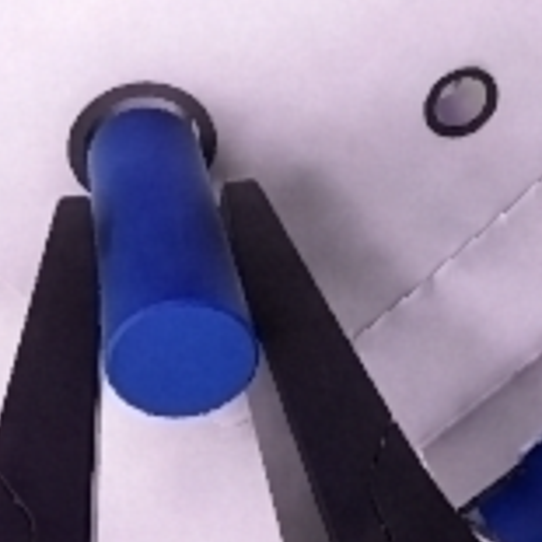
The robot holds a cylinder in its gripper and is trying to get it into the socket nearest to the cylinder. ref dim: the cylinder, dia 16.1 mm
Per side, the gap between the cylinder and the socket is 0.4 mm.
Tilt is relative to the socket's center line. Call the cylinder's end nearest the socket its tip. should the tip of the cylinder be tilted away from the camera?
no
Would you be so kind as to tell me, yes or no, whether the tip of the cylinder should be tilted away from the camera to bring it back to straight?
No
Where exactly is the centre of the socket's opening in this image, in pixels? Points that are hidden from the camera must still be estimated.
(142, 147)
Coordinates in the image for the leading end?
(144, 155)
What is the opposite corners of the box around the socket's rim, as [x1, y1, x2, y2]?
[84, 97, 200, 196]
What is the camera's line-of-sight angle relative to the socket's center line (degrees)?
32°
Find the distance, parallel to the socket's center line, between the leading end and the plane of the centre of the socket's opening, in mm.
3 mm
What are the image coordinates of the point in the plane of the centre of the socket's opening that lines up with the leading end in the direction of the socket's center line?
(142, 145)
